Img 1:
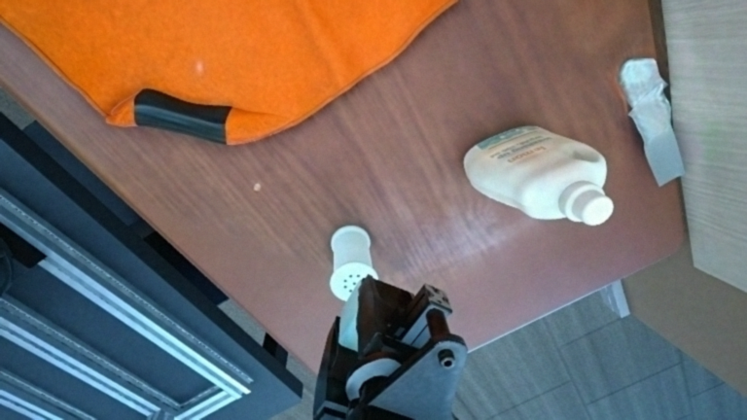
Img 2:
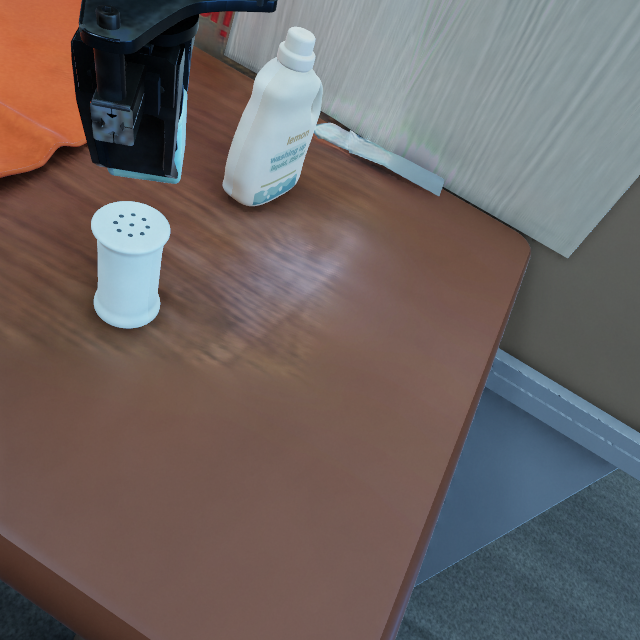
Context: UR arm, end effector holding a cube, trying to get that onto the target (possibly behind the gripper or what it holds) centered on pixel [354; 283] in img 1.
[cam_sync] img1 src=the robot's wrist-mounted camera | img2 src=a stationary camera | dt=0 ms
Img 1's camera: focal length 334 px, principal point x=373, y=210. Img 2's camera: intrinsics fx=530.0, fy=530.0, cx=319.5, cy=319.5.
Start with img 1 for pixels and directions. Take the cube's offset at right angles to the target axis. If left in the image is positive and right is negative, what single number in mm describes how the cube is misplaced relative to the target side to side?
-7.8 mm
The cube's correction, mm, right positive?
-7.8 mm
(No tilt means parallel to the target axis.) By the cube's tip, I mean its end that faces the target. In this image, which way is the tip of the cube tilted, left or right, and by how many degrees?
Right, 4.6 degrees
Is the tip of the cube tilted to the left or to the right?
The tip is tilted to the right.
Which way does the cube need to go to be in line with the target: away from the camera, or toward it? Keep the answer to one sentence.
It needs to go away from the camera.
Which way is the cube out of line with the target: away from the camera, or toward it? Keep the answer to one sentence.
It is out of line toward the camera.
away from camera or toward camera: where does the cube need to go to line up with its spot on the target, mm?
away from camera, 5.6 mm
